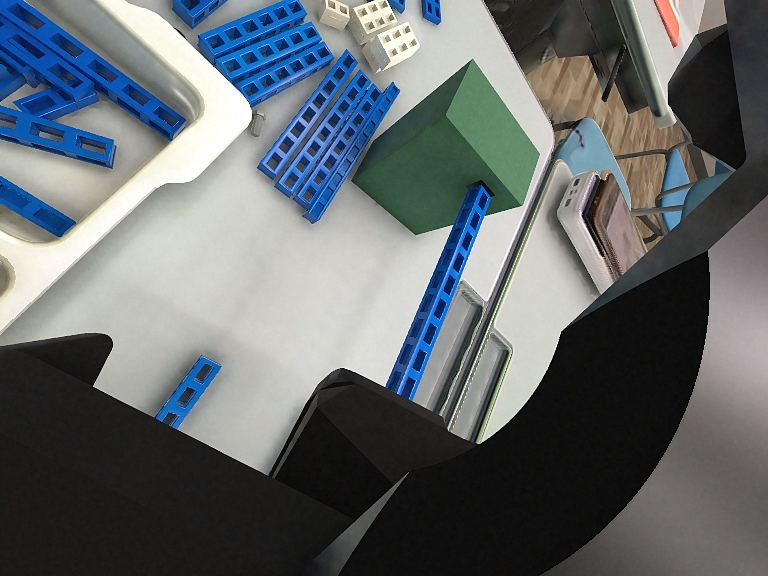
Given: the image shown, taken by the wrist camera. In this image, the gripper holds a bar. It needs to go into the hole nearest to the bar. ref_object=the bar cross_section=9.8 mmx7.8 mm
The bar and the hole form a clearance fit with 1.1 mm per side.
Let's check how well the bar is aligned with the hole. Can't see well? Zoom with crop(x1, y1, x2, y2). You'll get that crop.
crop(430, 160, 550, 280)
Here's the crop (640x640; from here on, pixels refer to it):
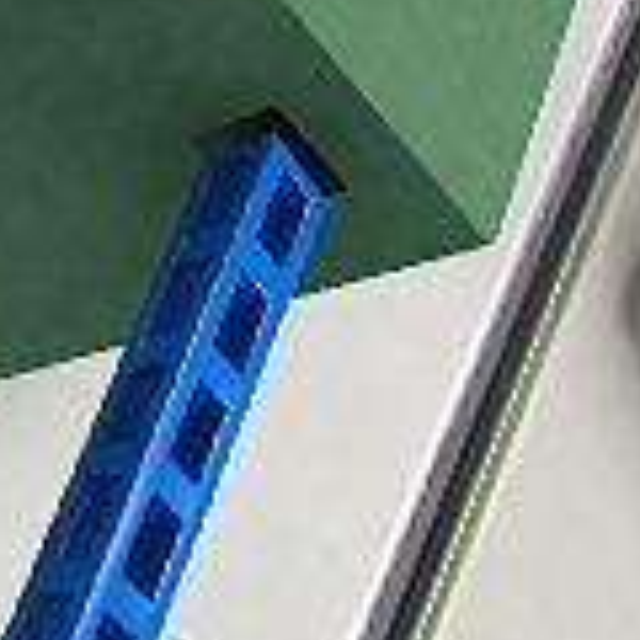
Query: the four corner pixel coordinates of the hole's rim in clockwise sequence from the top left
(188, 139), (275, 104), (350, 190), (262, 219)
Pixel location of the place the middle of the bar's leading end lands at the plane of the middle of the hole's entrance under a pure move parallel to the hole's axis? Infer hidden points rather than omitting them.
(279, 146)
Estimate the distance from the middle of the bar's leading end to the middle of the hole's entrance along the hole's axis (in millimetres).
4
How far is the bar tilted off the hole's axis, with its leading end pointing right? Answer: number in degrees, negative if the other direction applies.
1
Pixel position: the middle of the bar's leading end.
(266, 177)
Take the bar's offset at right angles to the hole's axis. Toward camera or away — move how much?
3 mm away from the camera.
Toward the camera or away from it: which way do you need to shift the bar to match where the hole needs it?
Away
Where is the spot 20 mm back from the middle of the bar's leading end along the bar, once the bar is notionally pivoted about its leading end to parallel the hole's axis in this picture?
(198, 352)
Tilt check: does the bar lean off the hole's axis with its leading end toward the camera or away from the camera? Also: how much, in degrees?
0°
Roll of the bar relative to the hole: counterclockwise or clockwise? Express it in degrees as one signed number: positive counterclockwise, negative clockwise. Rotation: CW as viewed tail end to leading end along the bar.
-6
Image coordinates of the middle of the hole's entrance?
(268, 164)
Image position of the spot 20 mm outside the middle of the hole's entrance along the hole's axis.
(201, 334)
